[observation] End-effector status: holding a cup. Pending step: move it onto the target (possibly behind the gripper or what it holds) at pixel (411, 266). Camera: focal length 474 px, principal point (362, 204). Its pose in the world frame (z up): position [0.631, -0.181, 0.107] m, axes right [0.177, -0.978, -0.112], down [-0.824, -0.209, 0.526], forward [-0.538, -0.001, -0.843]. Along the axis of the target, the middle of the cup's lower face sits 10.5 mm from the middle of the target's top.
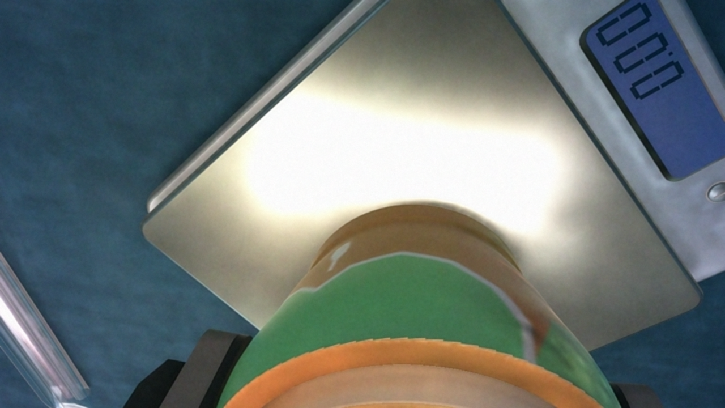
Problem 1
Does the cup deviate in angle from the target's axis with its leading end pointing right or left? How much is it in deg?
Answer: 1° left
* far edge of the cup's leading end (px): (410, 382)
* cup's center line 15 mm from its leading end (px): (413, 348)

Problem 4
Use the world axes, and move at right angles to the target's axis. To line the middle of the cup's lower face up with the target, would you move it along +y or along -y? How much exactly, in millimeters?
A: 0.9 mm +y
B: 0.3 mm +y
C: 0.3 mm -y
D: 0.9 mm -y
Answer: A

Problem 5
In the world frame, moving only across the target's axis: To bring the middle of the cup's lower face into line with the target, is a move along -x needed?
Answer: no

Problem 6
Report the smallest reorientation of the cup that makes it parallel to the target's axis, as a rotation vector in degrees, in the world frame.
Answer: [0, -7, 0]
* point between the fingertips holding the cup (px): (414, 397)
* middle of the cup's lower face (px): (413, 300)

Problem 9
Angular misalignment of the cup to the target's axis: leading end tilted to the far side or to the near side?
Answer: far side

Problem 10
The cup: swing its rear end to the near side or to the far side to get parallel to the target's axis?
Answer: far side

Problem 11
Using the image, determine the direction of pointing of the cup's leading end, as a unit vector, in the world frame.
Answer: [-0.12, -0.01, -0.99]

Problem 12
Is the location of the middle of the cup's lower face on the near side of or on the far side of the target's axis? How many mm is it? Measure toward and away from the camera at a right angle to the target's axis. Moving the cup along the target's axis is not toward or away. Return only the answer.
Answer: 1.2 mm to the far side

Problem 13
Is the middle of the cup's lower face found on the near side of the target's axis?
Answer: no

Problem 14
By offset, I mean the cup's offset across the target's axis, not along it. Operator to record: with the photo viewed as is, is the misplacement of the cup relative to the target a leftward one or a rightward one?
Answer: Rightward

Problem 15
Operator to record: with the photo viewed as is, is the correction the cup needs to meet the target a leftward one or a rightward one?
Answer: Leftward
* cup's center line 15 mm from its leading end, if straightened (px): (411, 354)
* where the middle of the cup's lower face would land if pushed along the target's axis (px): (414, 270)
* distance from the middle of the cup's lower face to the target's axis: 1.4 mm
